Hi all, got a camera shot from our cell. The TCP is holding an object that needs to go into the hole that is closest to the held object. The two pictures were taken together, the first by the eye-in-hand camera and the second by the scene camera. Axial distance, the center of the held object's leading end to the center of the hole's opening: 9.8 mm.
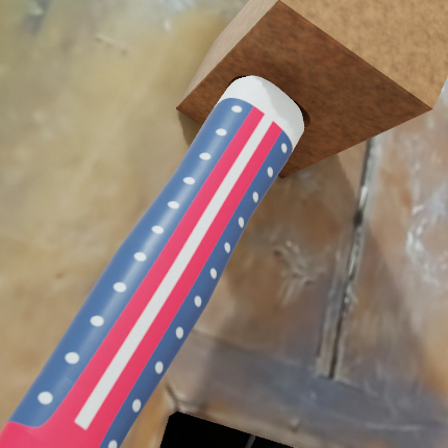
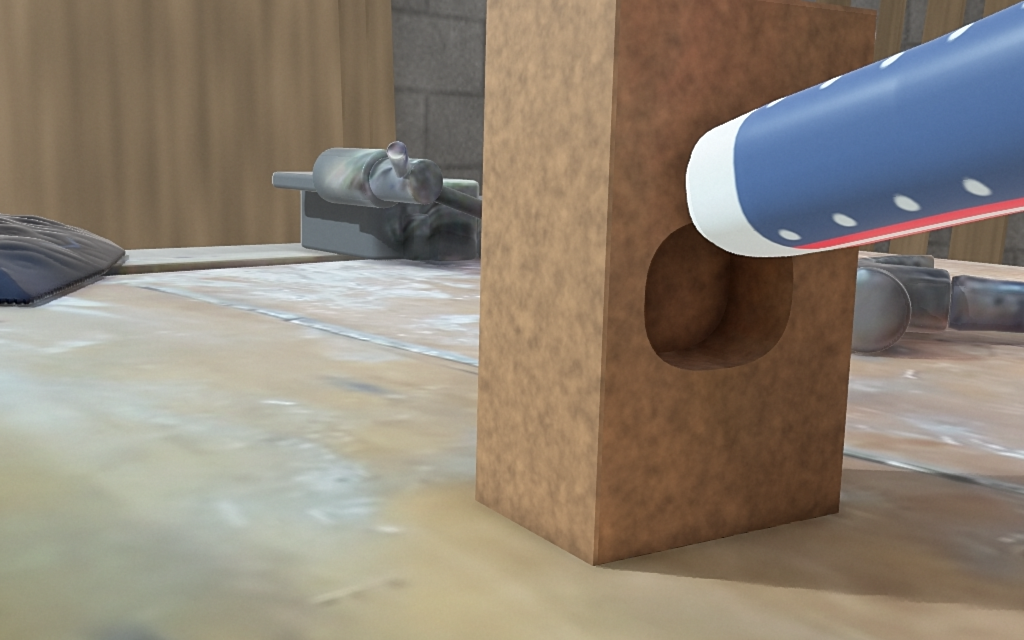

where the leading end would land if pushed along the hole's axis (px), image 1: (280, 81)
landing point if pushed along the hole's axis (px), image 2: (709, 191)
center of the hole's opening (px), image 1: (267, 105)
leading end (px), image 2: (749, 194)
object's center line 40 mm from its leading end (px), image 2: (931, 140)
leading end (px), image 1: (269, 103)
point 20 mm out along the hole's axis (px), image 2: (806, 310)
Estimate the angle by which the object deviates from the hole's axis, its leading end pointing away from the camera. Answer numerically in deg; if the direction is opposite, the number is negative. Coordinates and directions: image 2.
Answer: 8.9
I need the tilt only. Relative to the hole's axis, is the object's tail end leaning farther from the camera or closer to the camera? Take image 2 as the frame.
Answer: closer
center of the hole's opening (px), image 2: (722, 294)
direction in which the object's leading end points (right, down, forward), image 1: [0.50, -0.71, 0.50]
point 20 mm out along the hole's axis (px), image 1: (245, 146)
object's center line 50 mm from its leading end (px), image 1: (207, 199)
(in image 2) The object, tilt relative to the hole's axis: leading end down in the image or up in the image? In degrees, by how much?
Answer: down, 12.4°
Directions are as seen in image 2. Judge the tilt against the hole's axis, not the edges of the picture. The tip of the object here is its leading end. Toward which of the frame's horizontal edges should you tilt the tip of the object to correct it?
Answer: Toward the top edge
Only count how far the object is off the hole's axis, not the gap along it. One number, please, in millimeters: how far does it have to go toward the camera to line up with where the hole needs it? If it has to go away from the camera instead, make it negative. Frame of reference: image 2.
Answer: -6.5 mm
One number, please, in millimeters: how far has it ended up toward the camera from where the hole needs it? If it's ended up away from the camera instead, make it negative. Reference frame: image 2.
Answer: +6.5 mm
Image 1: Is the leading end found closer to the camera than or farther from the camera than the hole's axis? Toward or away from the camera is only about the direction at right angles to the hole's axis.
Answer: closer
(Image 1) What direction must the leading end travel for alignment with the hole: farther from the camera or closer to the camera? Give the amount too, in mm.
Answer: farther, 18.7 mm
